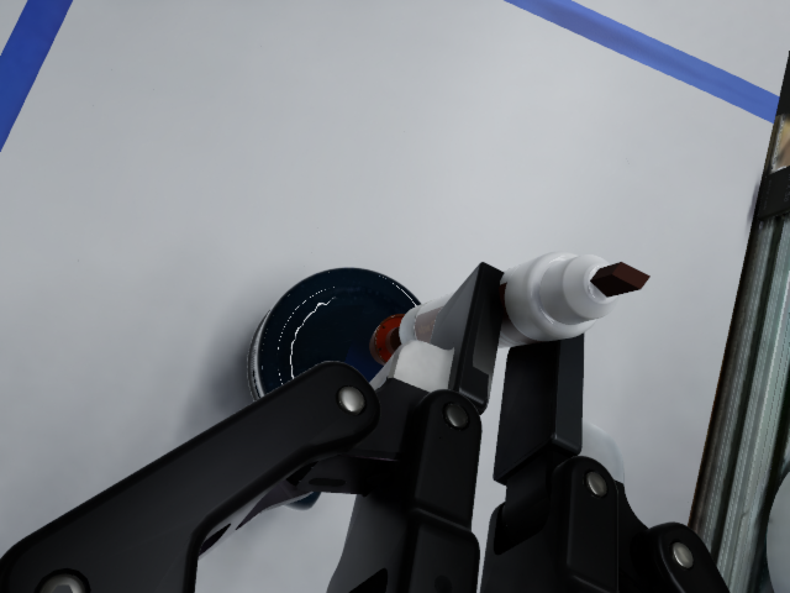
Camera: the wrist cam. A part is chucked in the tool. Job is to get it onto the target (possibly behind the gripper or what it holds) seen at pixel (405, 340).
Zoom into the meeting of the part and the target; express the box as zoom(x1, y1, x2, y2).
zoom(350, 270, 480, 400)
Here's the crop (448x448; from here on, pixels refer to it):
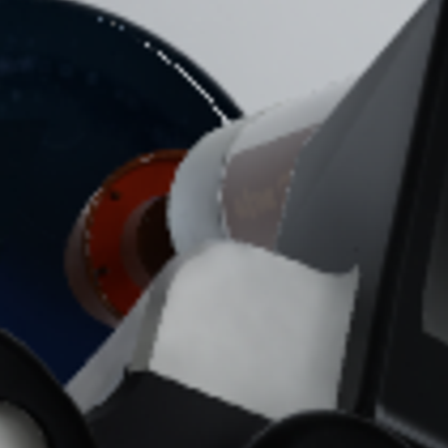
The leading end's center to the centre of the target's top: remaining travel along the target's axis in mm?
Hard to tell from nearly end-on: roughly 0 to 25 mm. A side view would help.
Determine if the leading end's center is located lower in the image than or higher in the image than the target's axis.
Higher
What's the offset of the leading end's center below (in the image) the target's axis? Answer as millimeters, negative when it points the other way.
-1.6
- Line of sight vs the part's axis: 18°
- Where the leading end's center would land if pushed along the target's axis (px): (232, 224)
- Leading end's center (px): (259, 214)
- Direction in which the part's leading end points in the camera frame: [-0.26, 0.13, 0.96]
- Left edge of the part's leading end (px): (166, 212)
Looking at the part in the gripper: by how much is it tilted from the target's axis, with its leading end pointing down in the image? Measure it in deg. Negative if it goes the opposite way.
0
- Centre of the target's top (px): (188, 240)
